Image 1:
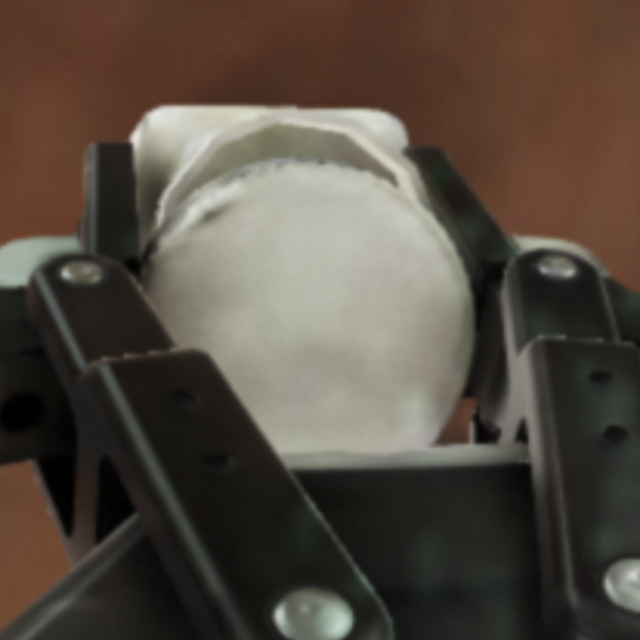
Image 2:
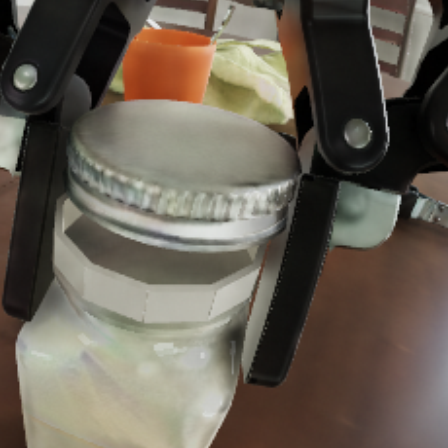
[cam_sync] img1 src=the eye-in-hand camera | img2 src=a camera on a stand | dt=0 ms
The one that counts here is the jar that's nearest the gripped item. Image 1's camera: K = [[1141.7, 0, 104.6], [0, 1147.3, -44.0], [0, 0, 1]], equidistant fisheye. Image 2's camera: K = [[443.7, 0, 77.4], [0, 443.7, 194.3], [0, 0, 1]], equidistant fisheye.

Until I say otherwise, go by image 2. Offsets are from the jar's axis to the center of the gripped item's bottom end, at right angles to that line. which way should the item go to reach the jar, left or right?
left
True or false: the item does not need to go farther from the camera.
True
